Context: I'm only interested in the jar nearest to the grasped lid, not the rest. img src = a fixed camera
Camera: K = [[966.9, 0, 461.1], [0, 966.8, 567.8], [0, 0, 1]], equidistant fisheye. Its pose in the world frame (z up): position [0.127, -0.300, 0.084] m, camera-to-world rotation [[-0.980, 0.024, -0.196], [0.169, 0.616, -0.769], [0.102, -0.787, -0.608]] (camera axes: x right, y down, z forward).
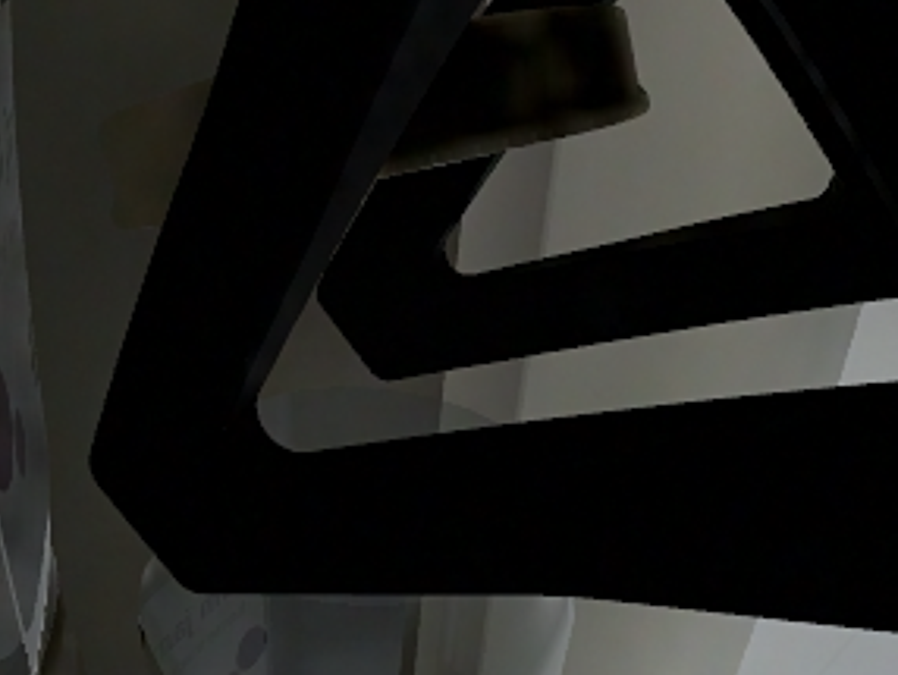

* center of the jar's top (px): (363, 477)
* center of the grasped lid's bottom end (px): (379, 155)
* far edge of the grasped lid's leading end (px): (391, 139)
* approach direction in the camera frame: [-0.10, 0.79, 0.61]
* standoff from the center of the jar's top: 34.0 mm
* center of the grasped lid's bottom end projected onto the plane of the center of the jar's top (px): (359, 475)

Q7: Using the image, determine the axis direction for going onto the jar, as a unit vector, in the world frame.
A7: [0.00, 0.00, -1.00]

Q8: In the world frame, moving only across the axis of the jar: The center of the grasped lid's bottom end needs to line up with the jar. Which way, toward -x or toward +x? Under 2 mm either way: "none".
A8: none

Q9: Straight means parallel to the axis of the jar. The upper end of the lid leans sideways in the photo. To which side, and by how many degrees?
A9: Left, 16°

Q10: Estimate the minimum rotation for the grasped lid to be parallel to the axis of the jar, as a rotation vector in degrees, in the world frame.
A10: [-11, -15, 0]

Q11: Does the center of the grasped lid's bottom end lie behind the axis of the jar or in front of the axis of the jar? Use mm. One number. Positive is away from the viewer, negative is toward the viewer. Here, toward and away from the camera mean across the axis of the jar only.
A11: 0.3

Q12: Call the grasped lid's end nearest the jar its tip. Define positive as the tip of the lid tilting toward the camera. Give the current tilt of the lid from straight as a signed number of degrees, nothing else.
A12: 10

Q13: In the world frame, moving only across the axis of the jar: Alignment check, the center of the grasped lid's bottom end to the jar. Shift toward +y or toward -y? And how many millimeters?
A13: 0.3 mm +y
